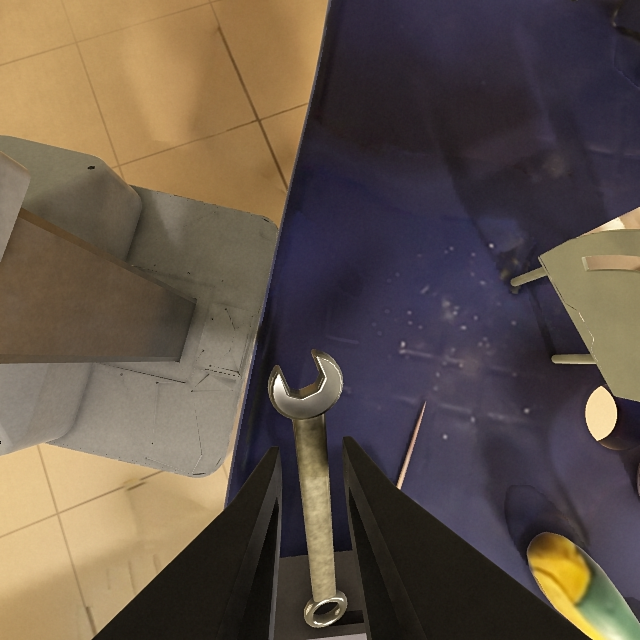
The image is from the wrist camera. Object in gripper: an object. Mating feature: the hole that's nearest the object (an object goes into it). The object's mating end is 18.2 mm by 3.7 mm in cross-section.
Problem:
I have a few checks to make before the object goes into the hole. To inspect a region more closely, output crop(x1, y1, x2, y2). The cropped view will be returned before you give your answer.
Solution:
crop(260, 490, 410, 640)
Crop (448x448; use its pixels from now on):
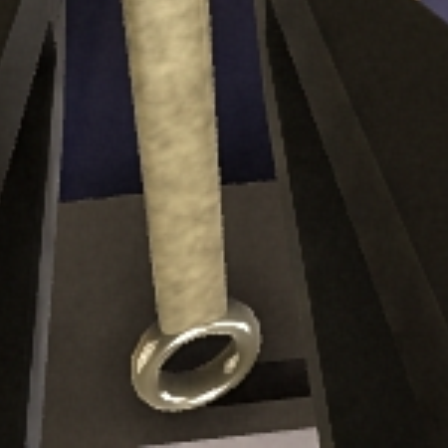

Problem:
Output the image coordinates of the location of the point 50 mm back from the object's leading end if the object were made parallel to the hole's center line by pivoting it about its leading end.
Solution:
(171, 136)

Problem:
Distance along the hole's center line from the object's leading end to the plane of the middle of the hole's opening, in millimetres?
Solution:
2.3 mm

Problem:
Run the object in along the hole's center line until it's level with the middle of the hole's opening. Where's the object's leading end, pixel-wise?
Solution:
(201, 405)

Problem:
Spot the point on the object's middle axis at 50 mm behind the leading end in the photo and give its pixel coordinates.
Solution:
(177, 139)

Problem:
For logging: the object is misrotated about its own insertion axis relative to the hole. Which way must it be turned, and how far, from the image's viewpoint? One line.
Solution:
clockwise 13 degrees

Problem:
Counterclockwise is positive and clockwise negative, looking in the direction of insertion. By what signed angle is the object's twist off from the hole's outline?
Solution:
+13°

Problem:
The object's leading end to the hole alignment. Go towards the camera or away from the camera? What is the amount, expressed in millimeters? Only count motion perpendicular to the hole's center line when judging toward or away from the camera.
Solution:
Away, 1.9 mm

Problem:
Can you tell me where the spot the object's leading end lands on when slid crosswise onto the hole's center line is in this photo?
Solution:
(262, 371)

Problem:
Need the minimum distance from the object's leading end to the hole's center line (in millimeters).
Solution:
9.2 mm
